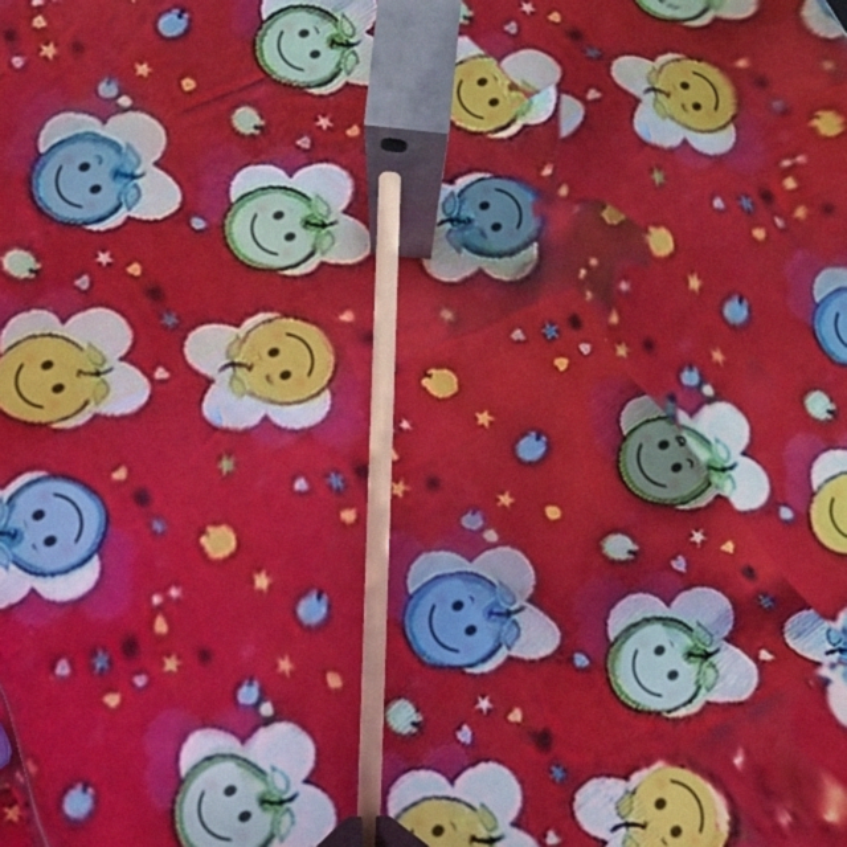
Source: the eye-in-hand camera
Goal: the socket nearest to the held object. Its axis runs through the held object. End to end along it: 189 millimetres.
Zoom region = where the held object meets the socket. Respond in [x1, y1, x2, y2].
[300, 100, 510, 310]
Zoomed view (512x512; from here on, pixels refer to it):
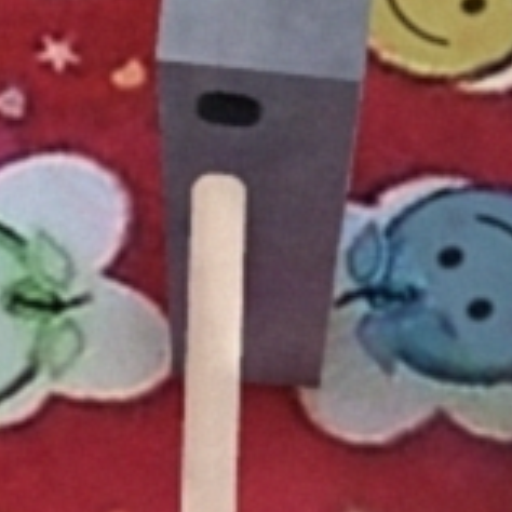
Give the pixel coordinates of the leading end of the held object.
(219, 184)
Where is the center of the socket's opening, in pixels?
(228, 109)
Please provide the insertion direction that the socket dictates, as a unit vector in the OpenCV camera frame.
[0.09, -0.98, 0.18]
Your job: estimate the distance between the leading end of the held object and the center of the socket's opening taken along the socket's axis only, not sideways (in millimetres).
6.0 mm
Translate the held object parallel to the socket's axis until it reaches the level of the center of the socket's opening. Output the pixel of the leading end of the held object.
(225, 122)
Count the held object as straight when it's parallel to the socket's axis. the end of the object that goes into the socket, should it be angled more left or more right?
right
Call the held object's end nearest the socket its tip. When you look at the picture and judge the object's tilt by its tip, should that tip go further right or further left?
The tip should go further right.
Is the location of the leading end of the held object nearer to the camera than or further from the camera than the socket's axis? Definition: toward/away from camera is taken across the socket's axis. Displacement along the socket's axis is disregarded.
further
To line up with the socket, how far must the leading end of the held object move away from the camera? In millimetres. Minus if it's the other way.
-2.4
